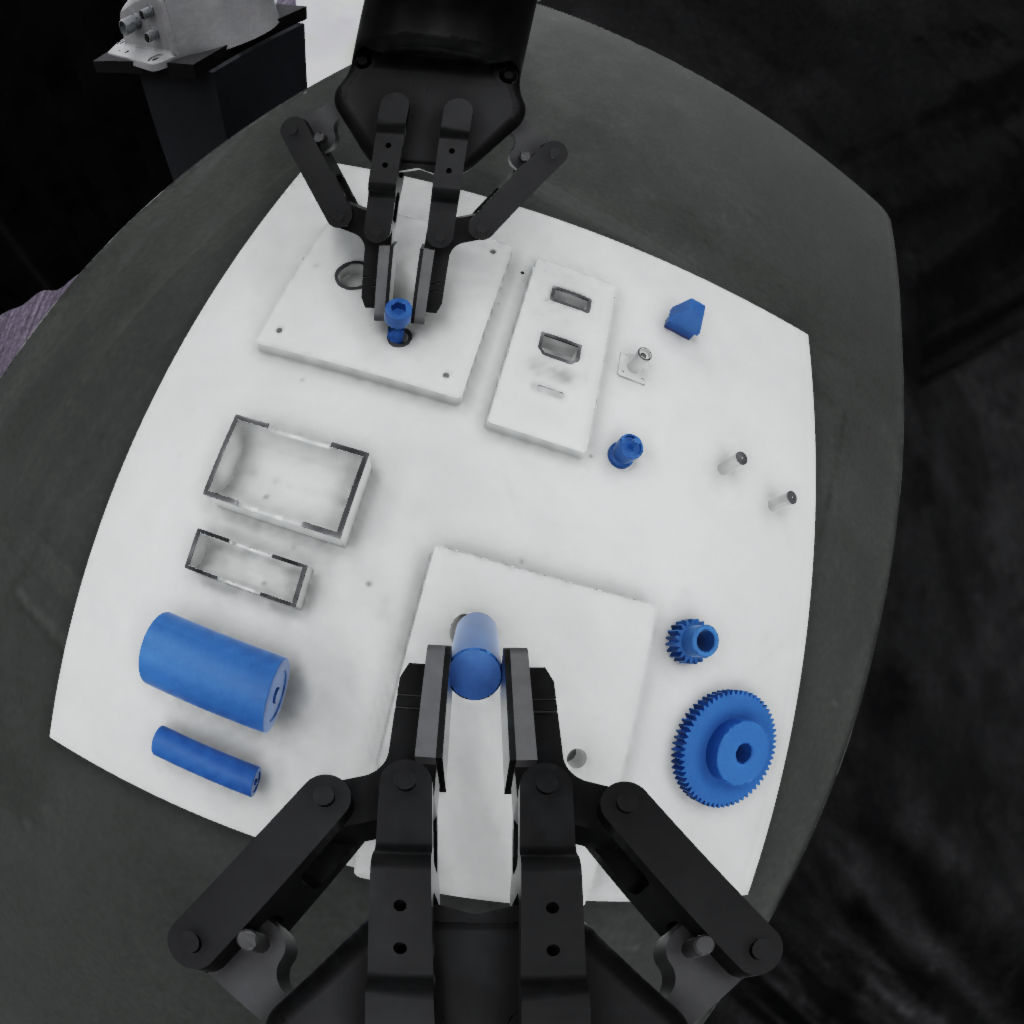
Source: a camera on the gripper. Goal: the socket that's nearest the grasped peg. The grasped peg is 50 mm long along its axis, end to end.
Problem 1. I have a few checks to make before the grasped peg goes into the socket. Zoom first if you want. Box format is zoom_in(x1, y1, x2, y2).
zoom_in(420, 570, 540, 690)
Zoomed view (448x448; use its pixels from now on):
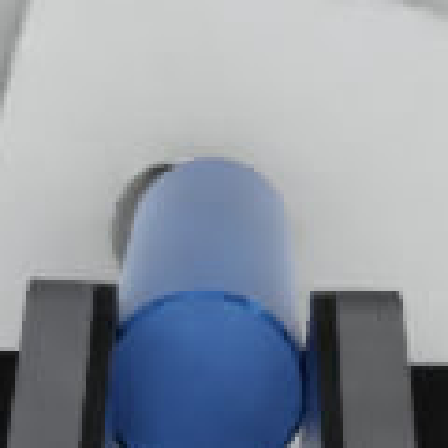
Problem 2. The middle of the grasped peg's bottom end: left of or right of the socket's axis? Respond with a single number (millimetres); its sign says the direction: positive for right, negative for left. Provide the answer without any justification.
0.2
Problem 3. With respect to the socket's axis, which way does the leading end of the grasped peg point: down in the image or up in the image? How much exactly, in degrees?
15° up
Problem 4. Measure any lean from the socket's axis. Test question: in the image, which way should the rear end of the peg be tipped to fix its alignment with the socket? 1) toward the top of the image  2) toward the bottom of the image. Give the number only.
1
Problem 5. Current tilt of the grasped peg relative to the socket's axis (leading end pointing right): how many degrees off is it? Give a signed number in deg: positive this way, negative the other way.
8
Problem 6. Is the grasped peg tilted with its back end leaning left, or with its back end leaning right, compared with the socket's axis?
left
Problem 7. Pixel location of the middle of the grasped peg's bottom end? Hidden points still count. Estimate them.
[212, 232]
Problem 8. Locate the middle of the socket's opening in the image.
[187, 233]
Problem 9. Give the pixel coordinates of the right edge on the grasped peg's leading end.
[291, 236]
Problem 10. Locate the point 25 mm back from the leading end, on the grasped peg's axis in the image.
[209, 300]
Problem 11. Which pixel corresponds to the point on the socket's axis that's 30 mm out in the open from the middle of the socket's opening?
[227, 228]
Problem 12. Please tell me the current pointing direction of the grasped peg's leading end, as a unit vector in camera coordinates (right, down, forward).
[-0.06, -0.01, 1.00]
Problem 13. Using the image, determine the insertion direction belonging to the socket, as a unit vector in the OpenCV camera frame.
[-0.21, 0.25, 0.95]
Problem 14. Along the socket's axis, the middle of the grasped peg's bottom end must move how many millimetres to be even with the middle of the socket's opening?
Unclear when looking along the axis: probably 11 to 33 mm. A look from the side would help.
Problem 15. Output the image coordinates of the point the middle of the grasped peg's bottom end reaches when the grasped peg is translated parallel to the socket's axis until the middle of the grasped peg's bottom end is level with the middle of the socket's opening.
[189, 234]
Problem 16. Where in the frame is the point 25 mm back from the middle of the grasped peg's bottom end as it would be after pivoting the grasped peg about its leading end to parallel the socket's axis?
[252, 228]
